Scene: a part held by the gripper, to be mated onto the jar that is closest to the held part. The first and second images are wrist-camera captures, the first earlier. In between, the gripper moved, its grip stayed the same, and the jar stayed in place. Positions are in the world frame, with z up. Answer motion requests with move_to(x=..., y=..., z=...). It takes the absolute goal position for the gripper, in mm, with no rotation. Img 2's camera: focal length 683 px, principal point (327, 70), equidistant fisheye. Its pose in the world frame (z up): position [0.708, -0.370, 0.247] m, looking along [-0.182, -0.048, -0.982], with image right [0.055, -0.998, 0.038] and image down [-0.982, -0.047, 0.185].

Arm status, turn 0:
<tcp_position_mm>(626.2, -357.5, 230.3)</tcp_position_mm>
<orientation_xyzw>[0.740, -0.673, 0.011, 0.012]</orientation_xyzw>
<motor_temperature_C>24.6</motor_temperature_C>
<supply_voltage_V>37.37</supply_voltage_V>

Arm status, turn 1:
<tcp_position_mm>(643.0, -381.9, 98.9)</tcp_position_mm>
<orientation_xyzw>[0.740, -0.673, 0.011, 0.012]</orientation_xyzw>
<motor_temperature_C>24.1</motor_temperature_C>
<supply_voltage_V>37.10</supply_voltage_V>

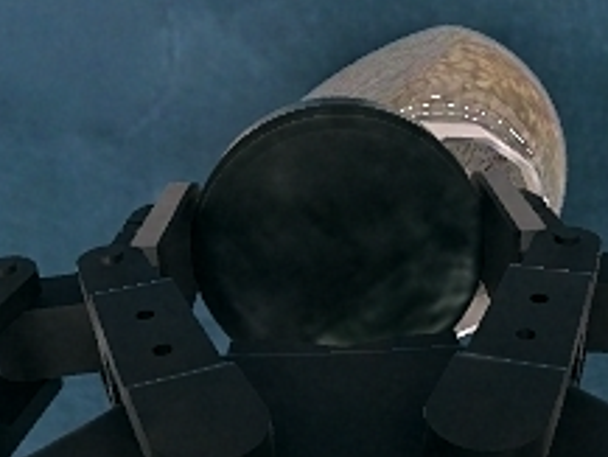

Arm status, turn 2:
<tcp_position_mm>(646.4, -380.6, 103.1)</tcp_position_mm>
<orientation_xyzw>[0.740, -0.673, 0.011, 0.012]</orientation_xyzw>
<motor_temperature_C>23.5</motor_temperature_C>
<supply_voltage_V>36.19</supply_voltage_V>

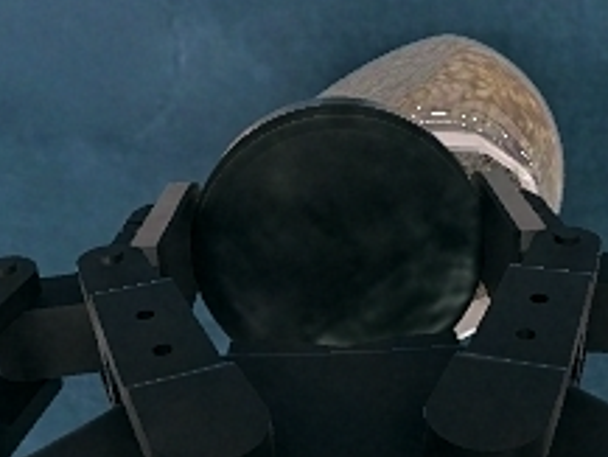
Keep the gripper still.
move_to(x=646.4, y=-380.6, z=103.1)
